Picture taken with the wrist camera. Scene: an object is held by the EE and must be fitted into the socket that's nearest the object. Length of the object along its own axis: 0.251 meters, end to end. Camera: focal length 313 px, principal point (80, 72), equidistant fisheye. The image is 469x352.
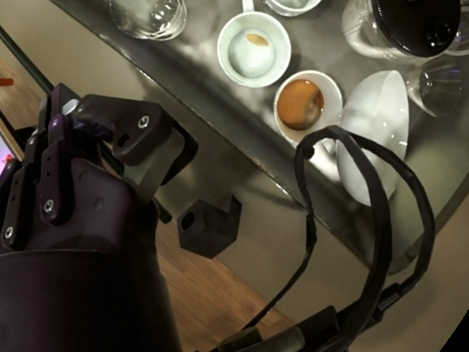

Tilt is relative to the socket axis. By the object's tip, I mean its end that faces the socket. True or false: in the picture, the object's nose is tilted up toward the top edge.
False

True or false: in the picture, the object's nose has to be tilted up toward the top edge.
True

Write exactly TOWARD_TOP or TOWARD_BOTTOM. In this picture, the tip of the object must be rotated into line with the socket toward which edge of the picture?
TOWARD_TOP

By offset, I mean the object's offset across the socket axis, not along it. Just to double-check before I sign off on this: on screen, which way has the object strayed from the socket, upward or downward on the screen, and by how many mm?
Downward, 5.2 mm

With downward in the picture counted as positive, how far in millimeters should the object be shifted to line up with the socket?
-5.2 mm
